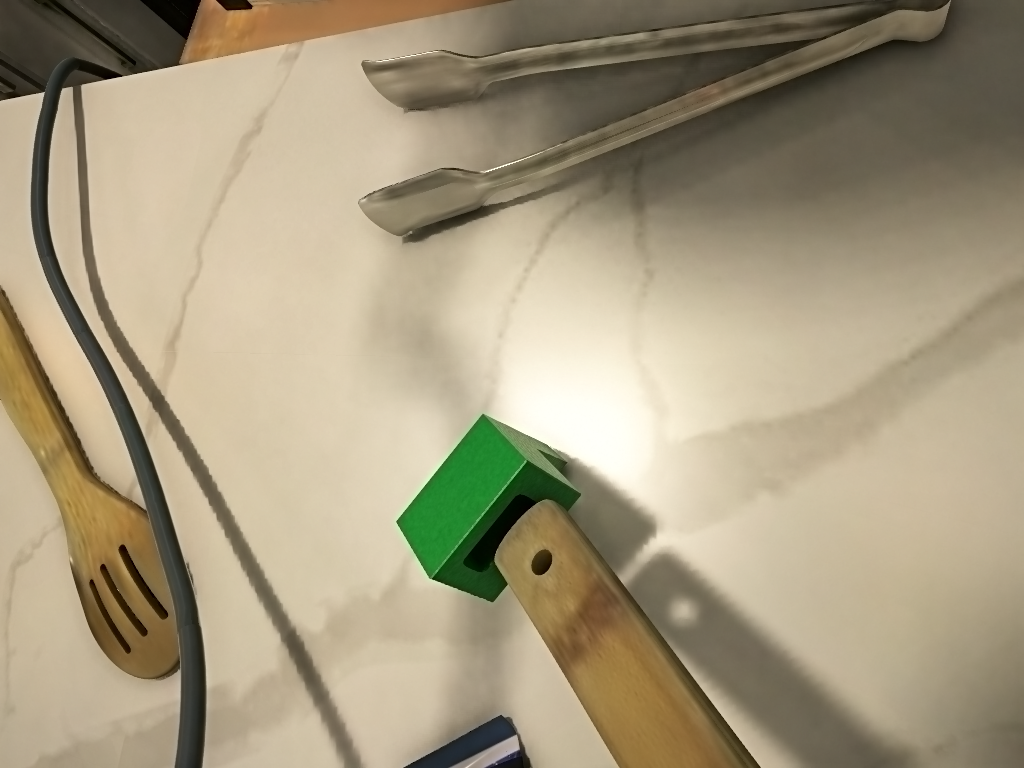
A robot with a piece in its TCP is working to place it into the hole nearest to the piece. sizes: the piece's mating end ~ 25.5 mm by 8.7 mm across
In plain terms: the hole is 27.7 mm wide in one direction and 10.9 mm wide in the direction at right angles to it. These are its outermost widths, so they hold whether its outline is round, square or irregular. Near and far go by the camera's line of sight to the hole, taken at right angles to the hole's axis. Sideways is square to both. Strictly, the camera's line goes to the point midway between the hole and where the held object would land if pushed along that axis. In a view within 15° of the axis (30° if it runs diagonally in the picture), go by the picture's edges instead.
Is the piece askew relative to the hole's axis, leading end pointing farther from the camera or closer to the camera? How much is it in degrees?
5 degrees farther
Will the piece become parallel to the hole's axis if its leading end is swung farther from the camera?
No
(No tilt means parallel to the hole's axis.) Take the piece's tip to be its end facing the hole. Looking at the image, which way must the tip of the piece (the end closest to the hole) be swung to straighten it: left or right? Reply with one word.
left
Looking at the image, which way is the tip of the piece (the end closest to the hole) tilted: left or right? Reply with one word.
right
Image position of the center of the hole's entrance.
[501, 533]
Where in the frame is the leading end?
[522, 527]
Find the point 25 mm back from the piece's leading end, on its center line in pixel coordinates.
[560, 582]
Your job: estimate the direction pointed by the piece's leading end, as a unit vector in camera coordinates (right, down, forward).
[-0.39, -0.41, 0.82]
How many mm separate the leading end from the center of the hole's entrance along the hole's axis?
2.6 mm
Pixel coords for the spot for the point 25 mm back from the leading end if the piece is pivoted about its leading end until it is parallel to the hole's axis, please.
[568, 582]
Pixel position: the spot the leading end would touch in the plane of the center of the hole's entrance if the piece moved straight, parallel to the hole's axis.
[518, 522]
